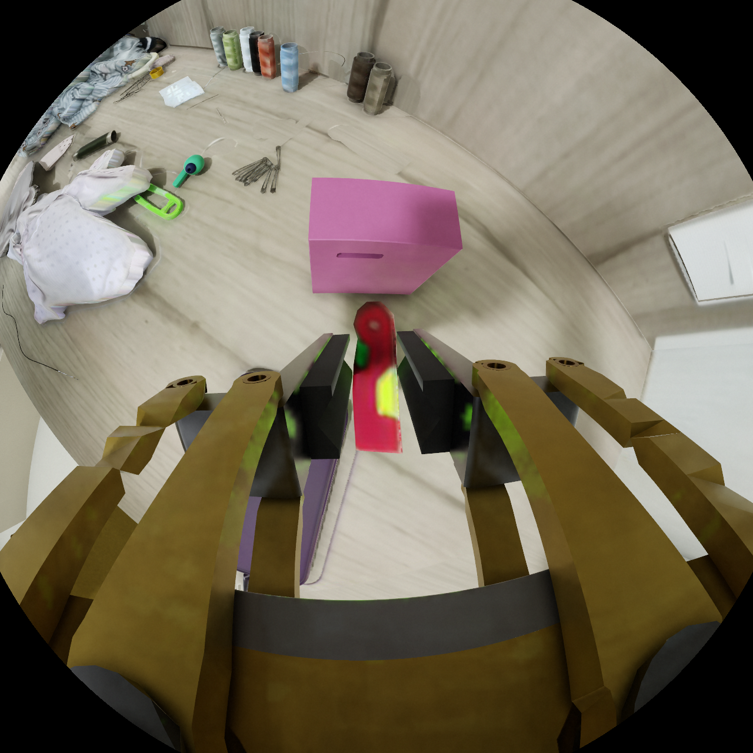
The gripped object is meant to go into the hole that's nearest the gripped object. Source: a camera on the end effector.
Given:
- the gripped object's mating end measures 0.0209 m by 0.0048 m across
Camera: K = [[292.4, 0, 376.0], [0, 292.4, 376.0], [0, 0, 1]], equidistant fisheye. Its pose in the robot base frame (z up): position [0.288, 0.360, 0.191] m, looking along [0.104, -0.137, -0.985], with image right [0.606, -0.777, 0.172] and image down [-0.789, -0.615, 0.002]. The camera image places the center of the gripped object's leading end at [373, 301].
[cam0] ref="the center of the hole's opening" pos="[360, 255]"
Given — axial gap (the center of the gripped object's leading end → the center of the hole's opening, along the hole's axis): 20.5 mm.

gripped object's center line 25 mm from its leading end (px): [375, 354]
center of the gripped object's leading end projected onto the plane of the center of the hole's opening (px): [372, 261]
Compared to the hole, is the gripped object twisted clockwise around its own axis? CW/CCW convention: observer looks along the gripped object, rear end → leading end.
no
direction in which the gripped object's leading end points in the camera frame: [-0.04, -1.00, -0.02]
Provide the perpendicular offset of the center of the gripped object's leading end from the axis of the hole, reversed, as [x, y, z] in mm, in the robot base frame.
[-4.3, 5.2, 7.0]
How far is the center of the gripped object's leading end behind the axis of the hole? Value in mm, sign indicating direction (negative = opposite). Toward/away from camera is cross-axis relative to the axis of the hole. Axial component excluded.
+8
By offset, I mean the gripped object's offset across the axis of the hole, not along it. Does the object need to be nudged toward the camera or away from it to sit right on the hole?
Toward it
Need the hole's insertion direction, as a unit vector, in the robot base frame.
[0.77, 0.64, 0.00]
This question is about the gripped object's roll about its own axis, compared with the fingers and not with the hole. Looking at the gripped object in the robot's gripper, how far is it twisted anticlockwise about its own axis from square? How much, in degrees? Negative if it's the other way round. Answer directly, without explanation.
+20
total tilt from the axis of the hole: 1 degree
